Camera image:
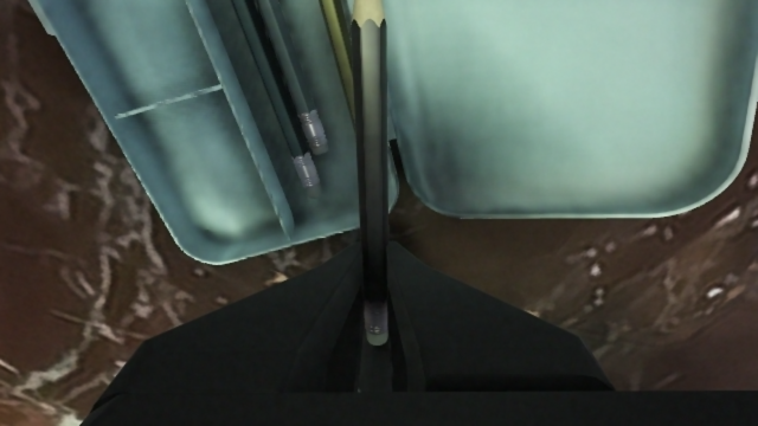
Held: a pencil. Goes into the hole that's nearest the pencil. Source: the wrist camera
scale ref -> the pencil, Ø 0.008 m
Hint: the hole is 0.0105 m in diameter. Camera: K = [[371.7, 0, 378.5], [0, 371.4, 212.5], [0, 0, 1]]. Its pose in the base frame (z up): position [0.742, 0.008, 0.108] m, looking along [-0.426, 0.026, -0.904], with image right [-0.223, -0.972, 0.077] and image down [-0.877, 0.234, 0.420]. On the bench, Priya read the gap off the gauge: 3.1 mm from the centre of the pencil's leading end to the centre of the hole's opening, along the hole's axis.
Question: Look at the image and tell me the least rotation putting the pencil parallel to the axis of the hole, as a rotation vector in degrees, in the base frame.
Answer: [0, 2, 12]

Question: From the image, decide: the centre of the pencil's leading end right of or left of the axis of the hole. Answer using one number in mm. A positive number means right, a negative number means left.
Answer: -2.2

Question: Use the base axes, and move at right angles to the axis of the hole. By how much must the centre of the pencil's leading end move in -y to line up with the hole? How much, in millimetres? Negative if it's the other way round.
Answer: +2.0

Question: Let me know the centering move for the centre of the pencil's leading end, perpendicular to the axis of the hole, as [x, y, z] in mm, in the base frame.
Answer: [0.0, -2.0, -2.4]

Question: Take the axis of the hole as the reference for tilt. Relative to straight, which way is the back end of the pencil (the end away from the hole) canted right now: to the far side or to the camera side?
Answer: Camera side

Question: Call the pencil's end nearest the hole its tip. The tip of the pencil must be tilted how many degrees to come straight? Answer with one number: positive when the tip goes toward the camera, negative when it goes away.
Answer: +3°

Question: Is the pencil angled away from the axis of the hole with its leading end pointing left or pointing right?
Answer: left

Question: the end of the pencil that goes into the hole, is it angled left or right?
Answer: left

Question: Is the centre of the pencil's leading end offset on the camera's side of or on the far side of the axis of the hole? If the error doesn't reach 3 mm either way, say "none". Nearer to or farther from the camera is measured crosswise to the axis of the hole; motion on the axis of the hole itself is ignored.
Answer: none

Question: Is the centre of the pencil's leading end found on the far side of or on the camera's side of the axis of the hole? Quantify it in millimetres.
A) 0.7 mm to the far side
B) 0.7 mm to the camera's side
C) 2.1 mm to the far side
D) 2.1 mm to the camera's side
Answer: D

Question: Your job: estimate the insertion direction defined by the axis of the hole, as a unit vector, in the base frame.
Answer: [-1.00, 0.00, 0.00]

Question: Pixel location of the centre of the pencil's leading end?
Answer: [377, 338]

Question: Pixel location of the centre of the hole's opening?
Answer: [384, 339]

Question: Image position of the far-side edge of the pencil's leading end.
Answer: [375, 331]

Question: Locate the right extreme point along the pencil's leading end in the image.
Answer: [387, 337]

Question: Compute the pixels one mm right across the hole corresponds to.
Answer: 3.0

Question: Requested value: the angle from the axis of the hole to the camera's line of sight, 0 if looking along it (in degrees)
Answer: 46°

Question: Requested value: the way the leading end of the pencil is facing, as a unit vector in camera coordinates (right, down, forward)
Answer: [0.02, 0.89, 0.45]

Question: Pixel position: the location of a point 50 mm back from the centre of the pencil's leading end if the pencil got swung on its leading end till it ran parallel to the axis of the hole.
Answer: [336, 204]

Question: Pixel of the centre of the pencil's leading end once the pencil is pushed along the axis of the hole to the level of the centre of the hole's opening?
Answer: [379, 345]
